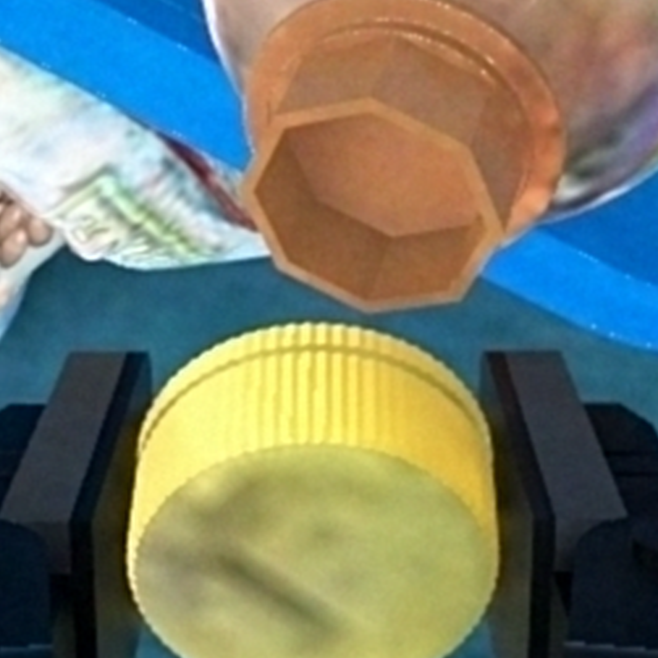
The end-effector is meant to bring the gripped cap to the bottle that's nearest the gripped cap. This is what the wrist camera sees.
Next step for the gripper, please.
Swing the gripped cap's rear end 14° left and 10° away from the camera, pivoting on its leading end. Shift the gripped cap 3.9 mm left and 9.6 mm towards the camera. Then slide it straight on.
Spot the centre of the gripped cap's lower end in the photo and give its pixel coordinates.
[315, 463]
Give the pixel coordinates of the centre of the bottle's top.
[367, 211]
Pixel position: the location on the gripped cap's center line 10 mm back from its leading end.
[315, 545]
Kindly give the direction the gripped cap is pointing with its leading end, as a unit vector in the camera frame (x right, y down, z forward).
[-0.01, -0.58, 0.82]
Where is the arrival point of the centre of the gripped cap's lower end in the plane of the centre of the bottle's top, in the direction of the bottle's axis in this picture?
[378, 297]
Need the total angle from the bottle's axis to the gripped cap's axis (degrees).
17°
